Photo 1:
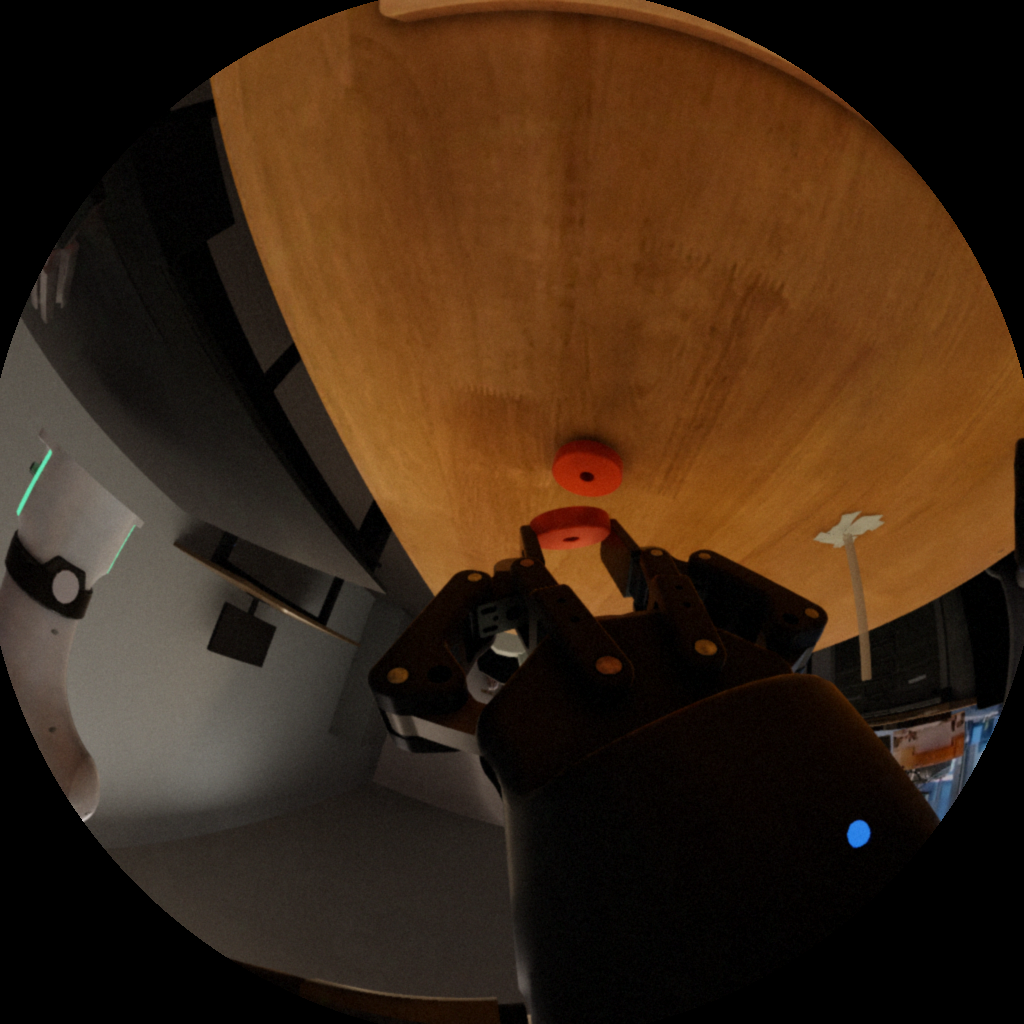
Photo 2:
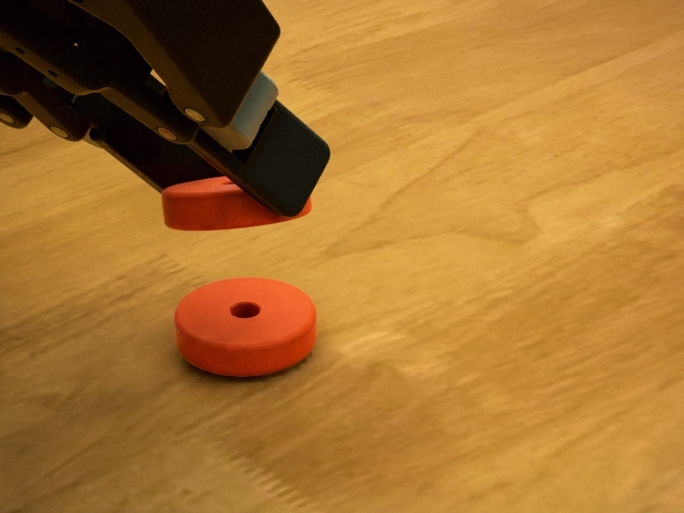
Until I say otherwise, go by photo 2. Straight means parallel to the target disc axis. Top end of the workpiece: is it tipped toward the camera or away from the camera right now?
away

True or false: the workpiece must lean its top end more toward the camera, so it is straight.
True

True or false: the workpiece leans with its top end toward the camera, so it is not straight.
False

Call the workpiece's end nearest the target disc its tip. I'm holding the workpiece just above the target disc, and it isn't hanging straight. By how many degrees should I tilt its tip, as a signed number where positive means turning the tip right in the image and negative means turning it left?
-4°

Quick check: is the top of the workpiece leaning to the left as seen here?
Yes.

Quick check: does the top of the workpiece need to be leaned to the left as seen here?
No.

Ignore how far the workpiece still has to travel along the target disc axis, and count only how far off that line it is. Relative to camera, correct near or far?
Far

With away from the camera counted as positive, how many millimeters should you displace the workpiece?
7 mm

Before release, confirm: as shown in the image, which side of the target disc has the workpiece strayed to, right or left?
Left

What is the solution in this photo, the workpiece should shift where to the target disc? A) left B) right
B

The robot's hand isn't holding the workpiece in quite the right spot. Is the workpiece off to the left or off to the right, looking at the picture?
It's off to the left.
